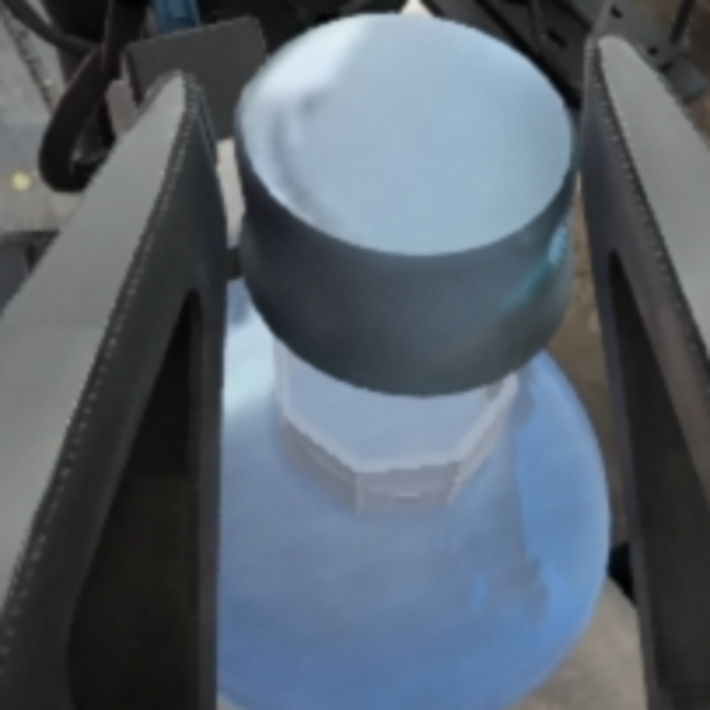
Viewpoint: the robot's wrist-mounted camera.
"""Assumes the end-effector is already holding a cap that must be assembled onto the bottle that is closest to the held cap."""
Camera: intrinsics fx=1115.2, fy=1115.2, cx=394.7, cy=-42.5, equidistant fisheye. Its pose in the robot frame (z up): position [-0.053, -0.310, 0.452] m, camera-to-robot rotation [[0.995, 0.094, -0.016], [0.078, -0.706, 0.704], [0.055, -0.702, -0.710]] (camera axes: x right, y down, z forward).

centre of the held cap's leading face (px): x=406, y=254
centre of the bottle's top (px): x=396, y=357
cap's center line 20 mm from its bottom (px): x=420, y=125
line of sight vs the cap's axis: 35 degrees
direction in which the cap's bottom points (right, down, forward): [-0.05, 0.77, 0.64]
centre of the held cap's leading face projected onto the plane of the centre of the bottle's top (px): x=398, y=322
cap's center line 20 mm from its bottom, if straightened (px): x=421, y=142
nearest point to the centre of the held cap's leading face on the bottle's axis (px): x=404, y=292
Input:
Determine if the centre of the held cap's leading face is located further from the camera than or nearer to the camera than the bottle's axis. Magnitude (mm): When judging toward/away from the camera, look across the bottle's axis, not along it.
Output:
further, 4.4 mm
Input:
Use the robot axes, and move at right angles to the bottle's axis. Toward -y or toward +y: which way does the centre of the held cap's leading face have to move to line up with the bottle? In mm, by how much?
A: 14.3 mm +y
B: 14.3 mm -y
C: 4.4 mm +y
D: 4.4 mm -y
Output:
D
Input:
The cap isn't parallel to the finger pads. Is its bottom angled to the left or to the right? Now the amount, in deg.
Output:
left, 7 degrees
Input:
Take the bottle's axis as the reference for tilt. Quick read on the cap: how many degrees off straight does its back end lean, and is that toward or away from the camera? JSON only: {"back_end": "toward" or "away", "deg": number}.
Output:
{"back_end": "away", "deg": 5}
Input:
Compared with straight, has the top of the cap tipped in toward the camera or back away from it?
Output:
It has tipped 5 degrees back away from the camera.
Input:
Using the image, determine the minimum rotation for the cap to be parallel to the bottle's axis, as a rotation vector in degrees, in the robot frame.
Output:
[5, 0, 0]
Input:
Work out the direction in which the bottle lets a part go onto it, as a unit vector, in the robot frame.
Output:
[0.00, 0.00, -1.00]
